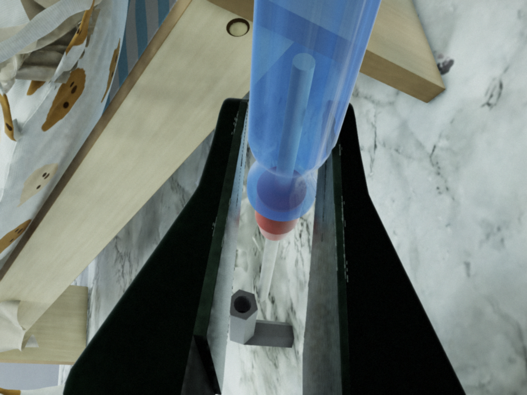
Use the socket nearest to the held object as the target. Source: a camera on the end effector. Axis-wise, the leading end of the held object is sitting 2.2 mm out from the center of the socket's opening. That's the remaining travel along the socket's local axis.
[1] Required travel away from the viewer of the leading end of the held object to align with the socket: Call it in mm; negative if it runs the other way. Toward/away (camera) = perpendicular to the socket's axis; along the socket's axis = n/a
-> -2.4

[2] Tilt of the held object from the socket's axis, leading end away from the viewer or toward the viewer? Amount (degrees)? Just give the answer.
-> 0°

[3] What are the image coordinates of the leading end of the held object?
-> (261, 300)

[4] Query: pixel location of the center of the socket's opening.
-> (242, 304)

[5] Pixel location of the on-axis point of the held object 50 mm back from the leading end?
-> (268, 261)

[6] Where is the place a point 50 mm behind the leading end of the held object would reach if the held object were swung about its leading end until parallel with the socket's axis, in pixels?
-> (269, 261)

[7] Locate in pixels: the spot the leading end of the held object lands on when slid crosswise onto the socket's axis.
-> (242, 302)

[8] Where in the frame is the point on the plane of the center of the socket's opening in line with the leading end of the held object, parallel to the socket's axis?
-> (261, 301)

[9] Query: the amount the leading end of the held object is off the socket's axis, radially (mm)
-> 9.0 mm
